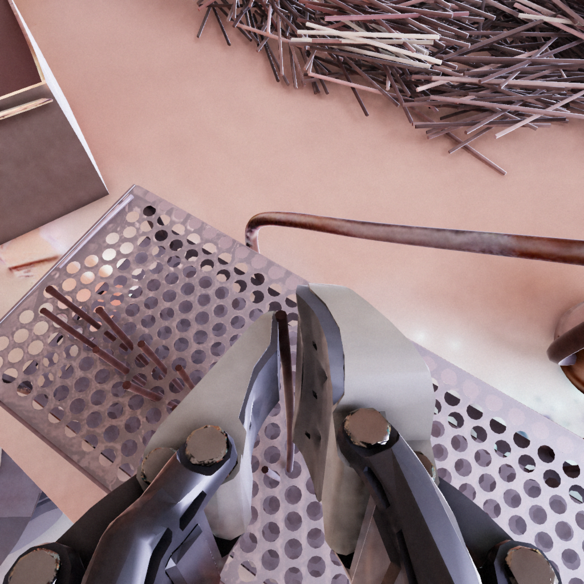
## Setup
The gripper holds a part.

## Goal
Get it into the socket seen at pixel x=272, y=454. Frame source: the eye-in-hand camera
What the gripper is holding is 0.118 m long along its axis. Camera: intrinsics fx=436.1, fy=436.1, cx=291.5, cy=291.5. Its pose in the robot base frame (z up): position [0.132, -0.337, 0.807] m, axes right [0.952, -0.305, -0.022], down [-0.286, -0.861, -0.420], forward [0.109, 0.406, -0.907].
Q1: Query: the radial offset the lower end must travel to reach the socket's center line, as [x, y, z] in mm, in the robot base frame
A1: [-6.0, 9.1, 0.0]
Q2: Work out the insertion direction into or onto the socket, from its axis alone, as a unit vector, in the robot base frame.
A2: [0.00, 0.00, -1.00]
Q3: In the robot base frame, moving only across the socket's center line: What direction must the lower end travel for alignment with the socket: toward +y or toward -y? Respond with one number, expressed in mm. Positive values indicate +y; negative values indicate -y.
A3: 9.1
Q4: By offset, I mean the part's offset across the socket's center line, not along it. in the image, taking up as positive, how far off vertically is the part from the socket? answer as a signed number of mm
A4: -6.8 mm
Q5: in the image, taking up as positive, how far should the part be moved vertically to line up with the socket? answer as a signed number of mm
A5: +6.8 mm
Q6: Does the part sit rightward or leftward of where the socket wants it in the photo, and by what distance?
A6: Rightward, 8.5 mm
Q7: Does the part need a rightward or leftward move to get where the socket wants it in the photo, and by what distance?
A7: Leftward, 8.5 mm
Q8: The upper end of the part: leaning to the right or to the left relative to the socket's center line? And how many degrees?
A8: right, 0.4°
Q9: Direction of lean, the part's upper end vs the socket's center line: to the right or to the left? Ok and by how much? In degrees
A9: right, 0.4°
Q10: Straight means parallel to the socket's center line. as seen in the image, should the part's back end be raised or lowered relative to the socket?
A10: it should be lowered.
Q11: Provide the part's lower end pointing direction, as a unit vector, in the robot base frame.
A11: [-0.09, -0.26, -0.96]
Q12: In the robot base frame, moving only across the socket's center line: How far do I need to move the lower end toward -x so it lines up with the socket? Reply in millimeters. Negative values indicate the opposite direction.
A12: 6.0
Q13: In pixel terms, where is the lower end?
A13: (289, 469)
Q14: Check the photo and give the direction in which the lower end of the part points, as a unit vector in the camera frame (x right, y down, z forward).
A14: [0.01, 0.65, 0.76]
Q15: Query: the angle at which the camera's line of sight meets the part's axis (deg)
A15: 18.4°
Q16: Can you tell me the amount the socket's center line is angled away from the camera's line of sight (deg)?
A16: 5.7°
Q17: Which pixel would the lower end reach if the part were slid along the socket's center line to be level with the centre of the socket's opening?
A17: (289, 470)
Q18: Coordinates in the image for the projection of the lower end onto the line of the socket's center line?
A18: (271, 454)
